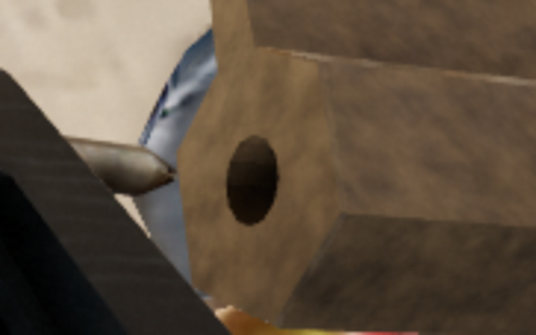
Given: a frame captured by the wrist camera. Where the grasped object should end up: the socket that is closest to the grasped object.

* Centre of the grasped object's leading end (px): (172, 175)
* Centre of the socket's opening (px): (251, 180)
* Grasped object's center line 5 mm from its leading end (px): (116, 168)
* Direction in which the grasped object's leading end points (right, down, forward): [0.91, 0.12, 0.40]
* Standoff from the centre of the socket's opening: 9 mm
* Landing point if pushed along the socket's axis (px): (271, 183)
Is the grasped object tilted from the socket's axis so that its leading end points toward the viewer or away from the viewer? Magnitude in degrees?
0°
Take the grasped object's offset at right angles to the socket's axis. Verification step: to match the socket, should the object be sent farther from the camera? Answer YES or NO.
YES
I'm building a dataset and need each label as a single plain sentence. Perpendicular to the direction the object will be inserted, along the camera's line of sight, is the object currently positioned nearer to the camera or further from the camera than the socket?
It is positioned nearer to the camera.
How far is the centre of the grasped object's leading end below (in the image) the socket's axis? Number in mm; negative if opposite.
0
